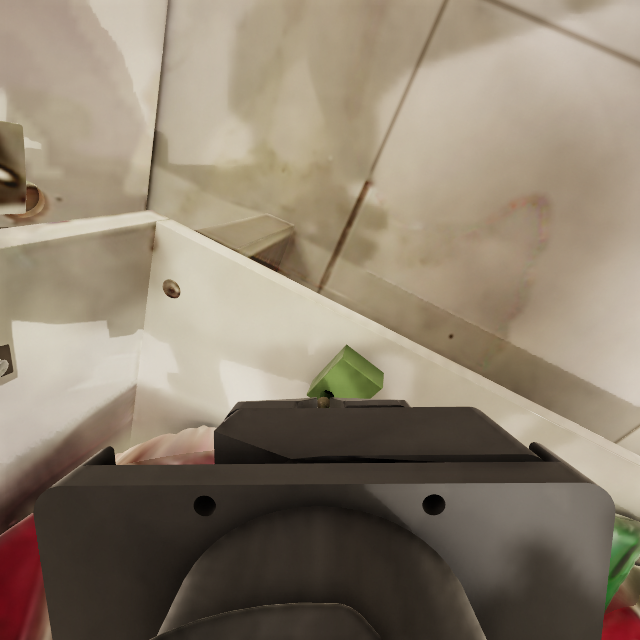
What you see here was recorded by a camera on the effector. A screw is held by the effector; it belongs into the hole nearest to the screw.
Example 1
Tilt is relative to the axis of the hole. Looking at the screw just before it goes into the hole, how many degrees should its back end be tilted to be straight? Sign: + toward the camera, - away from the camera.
-18°
